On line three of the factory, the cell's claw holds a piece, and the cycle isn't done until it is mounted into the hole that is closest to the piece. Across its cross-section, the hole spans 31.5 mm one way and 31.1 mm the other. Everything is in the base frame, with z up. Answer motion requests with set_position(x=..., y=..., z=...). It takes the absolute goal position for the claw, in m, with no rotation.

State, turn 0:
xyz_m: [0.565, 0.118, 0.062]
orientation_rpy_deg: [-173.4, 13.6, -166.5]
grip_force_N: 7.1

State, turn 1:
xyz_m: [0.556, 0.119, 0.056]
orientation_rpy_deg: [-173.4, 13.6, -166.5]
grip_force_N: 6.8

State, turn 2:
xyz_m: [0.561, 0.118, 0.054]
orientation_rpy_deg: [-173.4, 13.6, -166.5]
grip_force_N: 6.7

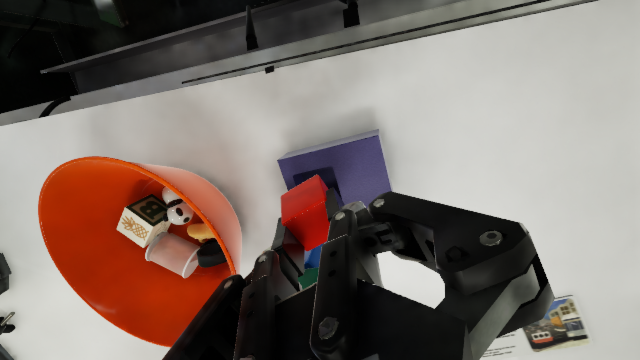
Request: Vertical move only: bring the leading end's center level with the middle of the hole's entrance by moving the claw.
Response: set_position(x=0.561, y=0.118, z=0.037)

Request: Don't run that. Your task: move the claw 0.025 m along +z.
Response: set_position(x=0.561, y=0.118, z=0.079)
